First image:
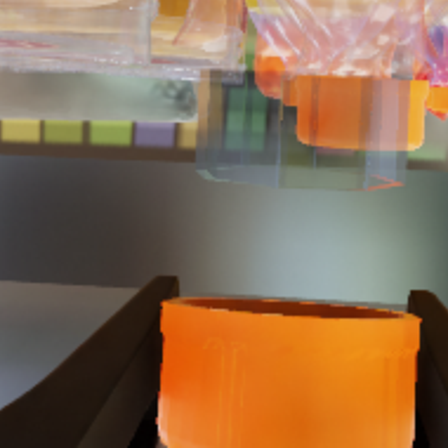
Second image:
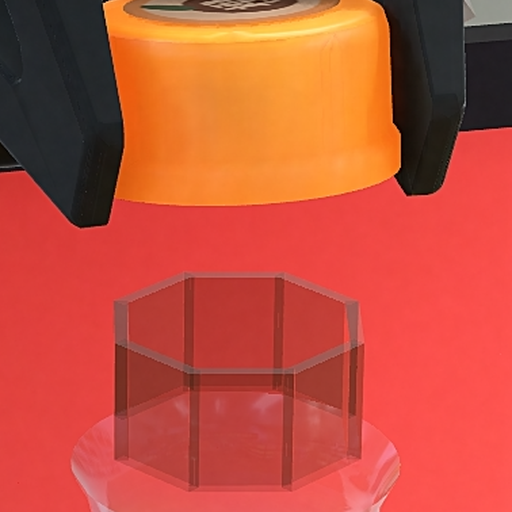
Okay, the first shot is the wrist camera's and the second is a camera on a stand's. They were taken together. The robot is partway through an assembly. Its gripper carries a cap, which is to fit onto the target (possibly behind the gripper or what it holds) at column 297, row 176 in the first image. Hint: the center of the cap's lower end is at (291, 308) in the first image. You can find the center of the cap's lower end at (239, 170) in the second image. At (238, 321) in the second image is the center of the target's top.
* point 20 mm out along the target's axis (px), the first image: (289, 339)
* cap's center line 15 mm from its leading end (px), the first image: (284, 438)
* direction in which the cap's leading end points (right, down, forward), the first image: [0.06, -0.98, 0.21]
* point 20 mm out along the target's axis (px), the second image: (241, 134)
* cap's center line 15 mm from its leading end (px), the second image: (232, 18)
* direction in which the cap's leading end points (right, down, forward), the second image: [0.02, 0.97, 0.26]
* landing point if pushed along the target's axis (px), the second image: (236, 319)
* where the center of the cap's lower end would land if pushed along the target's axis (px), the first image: (297, 177)

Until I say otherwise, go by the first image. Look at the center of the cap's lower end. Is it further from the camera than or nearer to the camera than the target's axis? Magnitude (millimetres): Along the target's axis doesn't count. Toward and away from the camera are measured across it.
nearer, 0.6 mm

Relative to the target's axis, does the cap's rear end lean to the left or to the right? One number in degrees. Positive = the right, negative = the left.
0

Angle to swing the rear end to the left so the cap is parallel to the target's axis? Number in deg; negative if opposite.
0

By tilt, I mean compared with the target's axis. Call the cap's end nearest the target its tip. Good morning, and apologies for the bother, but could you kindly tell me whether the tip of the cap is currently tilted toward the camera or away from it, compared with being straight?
Away

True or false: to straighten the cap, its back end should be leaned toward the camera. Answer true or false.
false
